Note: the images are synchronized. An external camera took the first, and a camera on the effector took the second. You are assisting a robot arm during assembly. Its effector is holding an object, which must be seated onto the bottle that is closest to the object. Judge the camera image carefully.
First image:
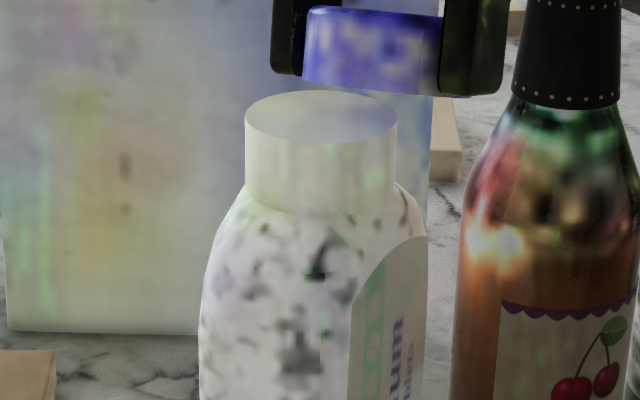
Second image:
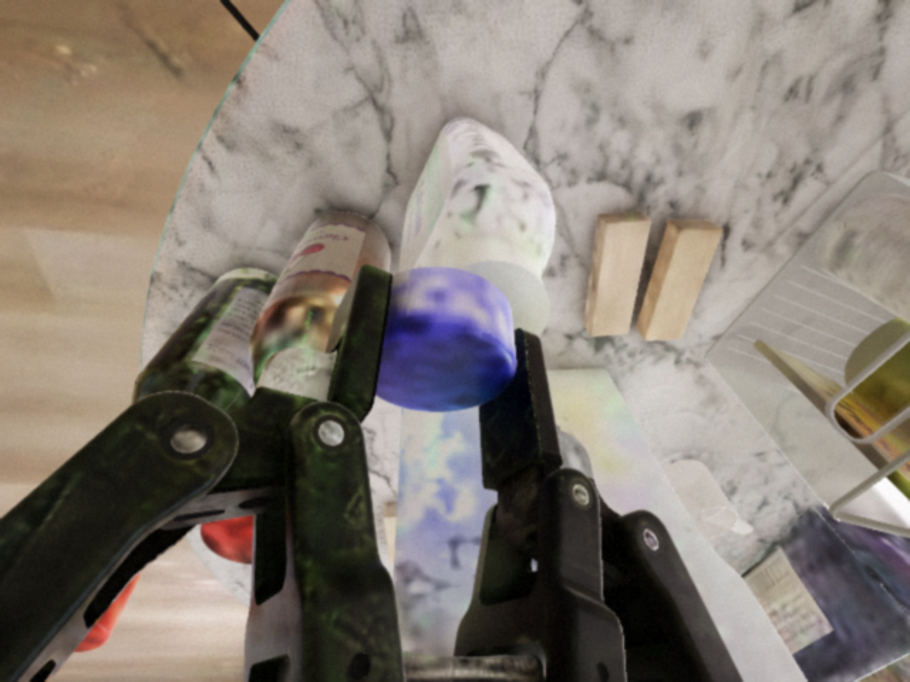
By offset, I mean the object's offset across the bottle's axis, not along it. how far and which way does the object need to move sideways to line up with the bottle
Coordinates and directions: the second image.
14 mm right
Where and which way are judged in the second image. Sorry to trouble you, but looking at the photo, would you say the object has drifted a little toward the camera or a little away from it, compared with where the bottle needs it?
toward
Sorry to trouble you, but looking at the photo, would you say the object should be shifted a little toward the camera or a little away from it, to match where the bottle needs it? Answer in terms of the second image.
away
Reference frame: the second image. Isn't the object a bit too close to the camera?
Yes
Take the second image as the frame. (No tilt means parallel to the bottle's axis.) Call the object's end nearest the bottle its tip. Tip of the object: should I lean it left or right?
Left.
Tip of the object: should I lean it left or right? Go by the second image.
Left.
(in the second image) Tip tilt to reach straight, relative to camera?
17° away from the camera.
